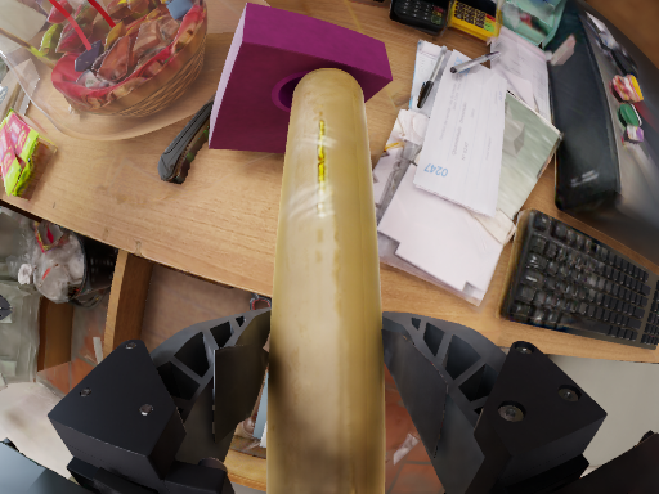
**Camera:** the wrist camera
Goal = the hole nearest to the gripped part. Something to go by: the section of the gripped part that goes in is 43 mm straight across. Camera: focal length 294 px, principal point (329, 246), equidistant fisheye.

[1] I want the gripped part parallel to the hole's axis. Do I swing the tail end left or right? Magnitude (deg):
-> Right, 4 degrees

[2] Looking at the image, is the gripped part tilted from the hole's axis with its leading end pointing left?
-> No

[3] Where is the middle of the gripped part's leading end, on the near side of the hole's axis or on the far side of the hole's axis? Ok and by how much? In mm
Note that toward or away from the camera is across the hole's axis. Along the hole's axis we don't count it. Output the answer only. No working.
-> Near side, 12.3 mm

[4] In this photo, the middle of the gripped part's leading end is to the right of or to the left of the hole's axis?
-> Right

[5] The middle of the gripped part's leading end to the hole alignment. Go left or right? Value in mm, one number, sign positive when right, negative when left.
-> -10.6

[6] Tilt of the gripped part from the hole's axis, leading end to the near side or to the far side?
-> Far side

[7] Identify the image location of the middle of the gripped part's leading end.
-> (328, 94)

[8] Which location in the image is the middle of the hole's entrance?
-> (311, 95)

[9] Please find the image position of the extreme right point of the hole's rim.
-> (345, 92)

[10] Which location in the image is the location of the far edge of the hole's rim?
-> (314, 111)

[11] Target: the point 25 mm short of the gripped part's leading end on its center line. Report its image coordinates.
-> (328, 120)

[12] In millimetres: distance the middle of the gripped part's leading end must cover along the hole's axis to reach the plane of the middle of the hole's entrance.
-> 9.0 mm

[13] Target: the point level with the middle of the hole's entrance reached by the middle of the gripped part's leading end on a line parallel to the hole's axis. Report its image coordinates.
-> (327, 83)

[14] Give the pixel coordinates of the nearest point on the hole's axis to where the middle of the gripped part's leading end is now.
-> (312, 105)
